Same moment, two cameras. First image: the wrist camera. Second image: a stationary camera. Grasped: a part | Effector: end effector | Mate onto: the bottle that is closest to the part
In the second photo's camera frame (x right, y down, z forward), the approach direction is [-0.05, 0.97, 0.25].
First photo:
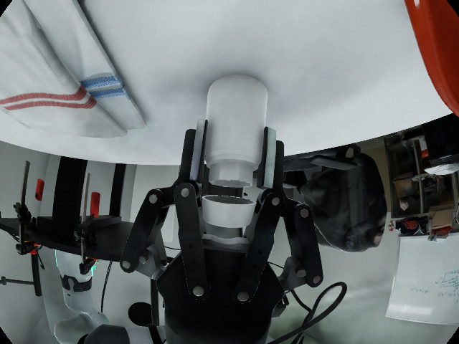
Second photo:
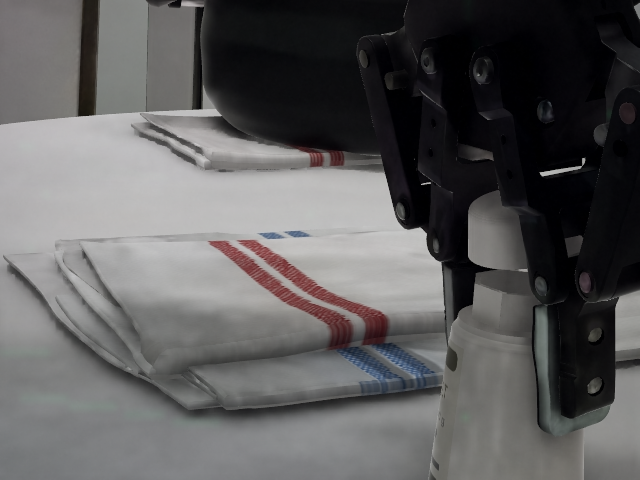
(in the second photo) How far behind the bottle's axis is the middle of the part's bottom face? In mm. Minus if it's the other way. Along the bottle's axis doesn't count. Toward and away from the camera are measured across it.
1.5
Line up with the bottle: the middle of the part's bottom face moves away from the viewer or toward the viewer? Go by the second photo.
toward
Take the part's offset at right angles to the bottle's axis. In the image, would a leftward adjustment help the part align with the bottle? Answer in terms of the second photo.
Yes
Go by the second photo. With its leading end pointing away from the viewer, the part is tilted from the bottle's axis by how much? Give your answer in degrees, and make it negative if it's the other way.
7.3
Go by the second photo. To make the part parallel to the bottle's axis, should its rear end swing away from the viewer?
yes
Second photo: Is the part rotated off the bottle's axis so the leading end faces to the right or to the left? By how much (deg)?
right, 11.5°
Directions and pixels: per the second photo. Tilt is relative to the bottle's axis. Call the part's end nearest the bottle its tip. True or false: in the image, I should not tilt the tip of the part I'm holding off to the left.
False
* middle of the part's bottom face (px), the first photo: [229, 199]
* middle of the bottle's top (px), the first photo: [231, 183]
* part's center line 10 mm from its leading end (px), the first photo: [227, 215]
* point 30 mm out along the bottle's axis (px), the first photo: [227, 232]
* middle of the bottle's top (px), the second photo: [522, 282]
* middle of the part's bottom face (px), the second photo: [528, 246]
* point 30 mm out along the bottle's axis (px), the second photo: [532, 177]
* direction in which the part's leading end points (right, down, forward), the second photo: [0.16, 0.93, 0.33]
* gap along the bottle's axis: 10.0 mm
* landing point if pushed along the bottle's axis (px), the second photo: [525, 281]
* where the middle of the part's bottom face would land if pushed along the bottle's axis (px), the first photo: [230, 183]
